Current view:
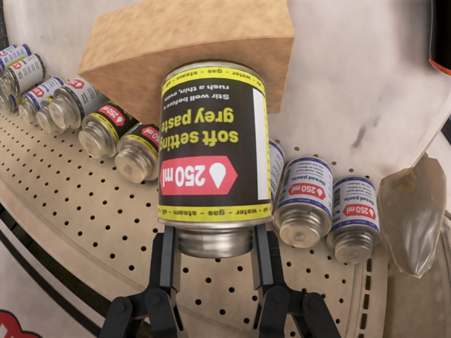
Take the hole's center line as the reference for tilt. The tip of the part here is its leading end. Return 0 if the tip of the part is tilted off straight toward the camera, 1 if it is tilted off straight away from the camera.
0
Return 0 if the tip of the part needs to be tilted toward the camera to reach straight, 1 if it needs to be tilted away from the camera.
1
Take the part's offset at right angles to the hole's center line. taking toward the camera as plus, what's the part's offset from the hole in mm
+9.0 mm
